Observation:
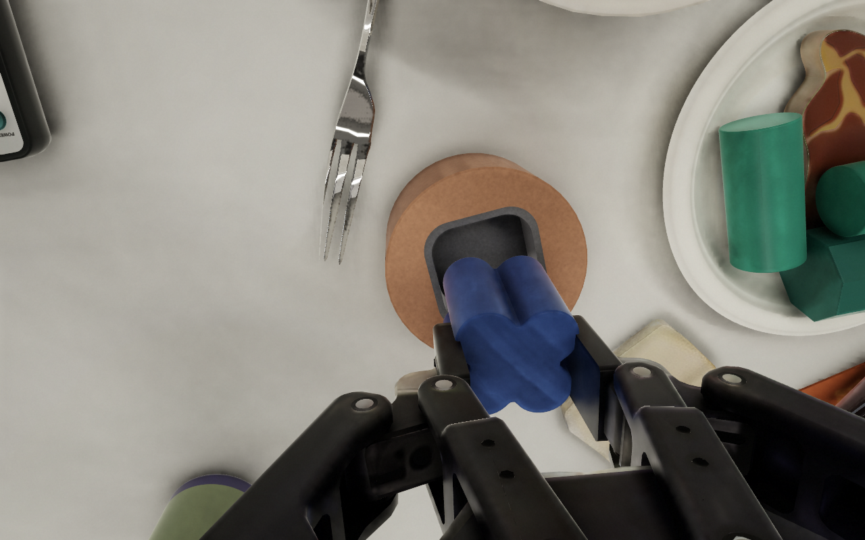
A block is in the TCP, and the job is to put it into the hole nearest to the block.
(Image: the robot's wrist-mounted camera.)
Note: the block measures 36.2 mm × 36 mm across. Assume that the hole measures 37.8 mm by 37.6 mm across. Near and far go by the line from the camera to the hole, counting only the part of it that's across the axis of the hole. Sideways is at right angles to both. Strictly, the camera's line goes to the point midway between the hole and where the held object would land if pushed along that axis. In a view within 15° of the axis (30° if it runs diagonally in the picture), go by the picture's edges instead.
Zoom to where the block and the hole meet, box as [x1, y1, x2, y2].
[340, 170, 630, 460]
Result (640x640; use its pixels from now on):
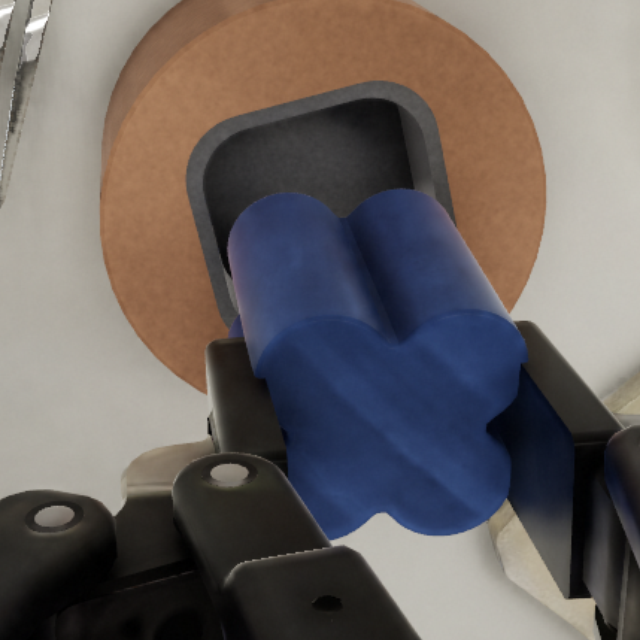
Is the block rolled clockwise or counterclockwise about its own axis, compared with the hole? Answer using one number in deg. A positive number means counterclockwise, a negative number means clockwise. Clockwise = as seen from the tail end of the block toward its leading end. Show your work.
Across its leading end, its midline runs from [226, 295] to [446, 287]
Matched to the hole, that would run from [229, 317] to [445, 264]
So it's rolled about 14° clockwise
Answer: -14
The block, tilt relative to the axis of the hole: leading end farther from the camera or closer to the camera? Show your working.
If it were straight, the block would be seen about 25° from end-on
It's seen about 31° from end-on
Its tail end leans 31 - 25 = 6° farther from the camera, so its leading end points closer to the camera
Answer: Closer
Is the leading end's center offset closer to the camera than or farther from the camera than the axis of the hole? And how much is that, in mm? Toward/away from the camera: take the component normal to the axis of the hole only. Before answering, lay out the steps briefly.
Leading end at [337, 291], hole at [326, 220]
Gap along the axis ≈ 10.6 mm
Pushed straight in, it lands at [326, 267]
Its miss has a component of 42.5 px farther from the camera
Scale that way ≈ 5.5 px/mm
Offset = 42.5 / 5.5 = 7.7 mm
Answer: 7.7 mm farther
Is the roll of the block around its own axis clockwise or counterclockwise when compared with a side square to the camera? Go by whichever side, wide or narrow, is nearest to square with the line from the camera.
Clockwise
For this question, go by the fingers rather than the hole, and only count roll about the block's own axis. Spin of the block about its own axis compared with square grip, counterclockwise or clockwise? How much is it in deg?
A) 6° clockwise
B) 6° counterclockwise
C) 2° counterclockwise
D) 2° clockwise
D
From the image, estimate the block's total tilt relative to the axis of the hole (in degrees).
6
